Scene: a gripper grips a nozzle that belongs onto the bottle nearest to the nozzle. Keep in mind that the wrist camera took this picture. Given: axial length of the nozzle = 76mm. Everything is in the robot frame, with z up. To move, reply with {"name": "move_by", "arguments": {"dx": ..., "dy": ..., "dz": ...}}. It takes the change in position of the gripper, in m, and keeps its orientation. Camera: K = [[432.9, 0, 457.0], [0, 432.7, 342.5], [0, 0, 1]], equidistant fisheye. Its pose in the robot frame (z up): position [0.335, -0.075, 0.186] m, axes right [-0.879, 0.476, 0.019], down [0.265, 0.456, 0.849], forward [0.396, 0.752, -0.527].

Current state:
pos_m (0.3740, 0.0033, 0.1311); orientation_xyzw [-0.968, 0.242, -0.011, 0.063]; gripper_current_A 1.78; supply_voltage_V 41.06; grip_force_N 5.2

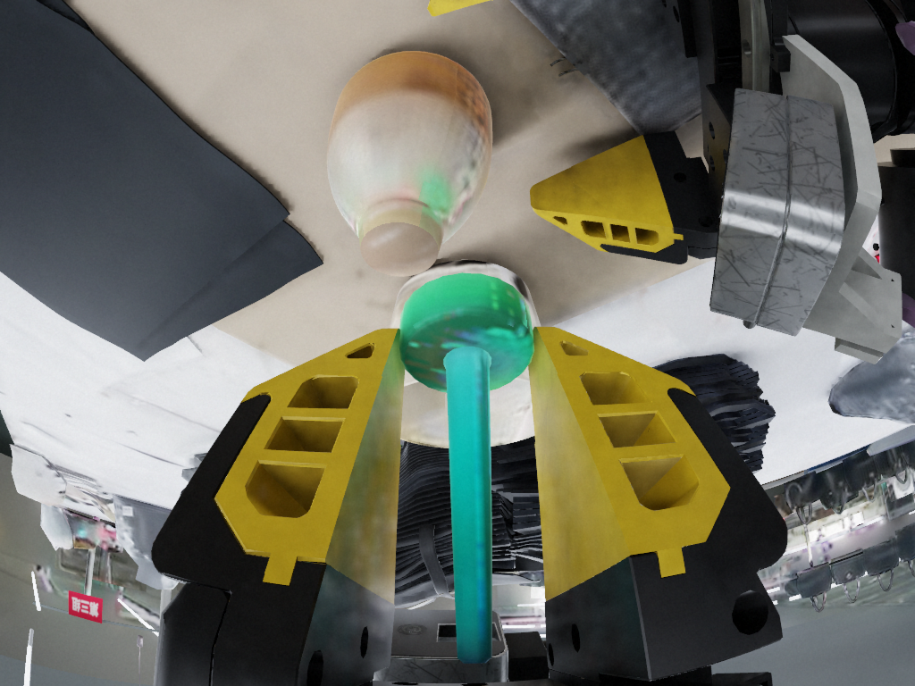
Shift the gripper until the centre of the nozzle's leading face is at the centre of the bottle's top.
{"name": "move_by", "arguments": {"dx": 0.0204, "dy": -0.0026, "dz": -0.0314}}
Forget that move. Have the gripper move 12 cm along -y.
{"name": "move_by", "arguments": {"dx": 0.0000, "dy": -0.1200, "dz": 0.0000}}
